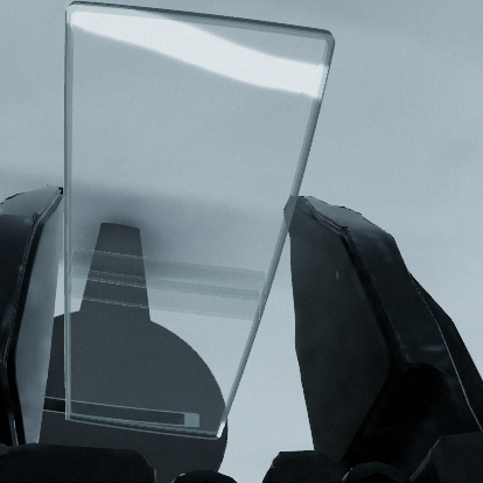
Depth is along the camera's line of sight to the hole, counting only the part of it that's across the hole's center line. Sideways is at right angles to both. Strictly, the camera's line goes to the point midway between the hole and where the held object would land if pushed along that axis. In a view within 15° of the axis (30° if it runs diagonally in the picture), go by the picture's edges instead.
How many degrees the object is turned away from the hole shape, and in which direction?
6.6° clockwise
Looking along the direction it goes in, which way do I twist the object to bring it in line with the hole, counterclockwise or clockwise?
Twist it 6.6° counterclockwise.
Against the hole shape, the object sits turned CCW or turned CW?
CW
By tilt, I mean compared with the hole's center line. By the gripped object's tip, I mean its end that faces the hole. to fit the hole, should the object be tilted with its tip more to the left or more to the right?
left
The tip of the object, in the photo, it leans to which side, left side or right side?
right
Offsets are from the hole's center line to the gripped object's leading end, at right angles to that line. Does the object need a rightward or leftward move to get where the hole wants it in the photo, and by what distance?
Leftward, 9.8 mm
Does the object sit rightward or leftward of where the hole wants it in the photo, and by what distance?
Rightward, 9.8 mm
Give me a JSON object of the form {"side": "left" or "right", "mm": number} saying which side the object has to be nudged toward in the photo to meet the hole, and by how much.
{"side": "left", "mm": 9.8}
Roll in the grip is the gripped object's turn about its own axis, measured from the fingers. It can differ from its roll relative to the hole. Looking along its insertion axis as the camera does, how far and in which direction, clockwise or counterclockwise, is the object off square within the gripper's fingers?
It's 5.1° clockwise off square in the fingers.
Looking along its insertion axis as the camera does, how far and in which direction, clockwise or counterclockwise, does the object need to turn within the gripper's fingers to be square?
It needs to turn 5.1° counterclockwise in the fingers.
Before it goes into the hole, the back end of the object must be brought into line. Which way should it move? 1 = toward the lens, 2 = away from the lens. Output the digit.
1
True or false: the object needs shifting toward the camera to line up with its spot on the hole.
False
